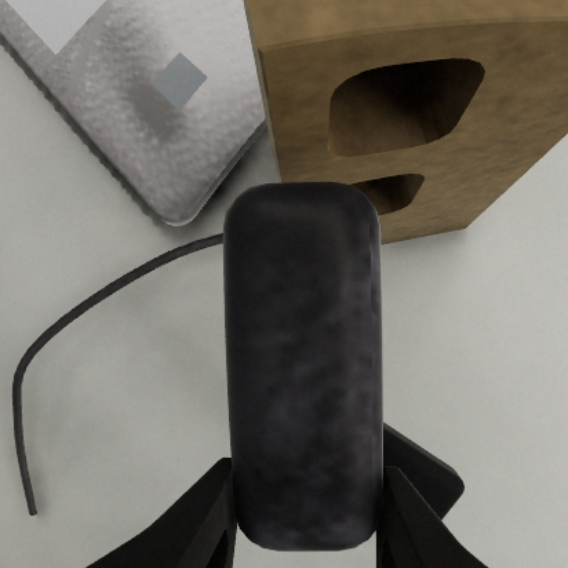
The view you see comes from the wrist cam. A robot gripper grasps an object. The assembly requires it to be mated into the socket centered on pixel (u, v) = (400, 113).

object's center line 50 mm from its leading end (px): (307,431)
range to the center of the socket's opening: 11.0 cm
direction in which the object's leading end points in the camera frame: [-0.02, -1.00, -0.05]
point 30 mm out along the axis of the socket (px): (439,251)
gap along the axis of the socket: 11 mm
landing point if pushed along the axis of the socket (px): (292,146)
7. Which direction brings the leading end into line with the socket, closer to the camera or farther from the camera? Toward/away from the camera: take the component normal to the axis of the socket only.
closer
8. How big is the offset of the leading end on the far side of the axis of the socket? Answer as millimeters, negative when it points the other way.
3
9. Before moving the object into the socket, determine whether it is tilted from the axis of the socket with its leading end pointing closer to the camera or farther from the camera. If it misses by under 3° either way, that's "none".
closer
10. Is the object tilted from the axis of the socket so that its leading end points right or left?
right
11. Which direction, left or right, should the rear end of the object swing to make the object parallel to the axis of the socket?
right
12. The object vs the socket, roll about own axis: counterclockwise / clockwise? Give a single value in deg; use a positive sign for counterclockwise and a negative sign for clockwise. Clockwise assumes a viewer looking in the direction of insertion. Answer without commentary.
2
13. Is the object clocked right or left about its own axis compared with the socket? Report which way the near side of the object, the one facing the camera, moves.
left
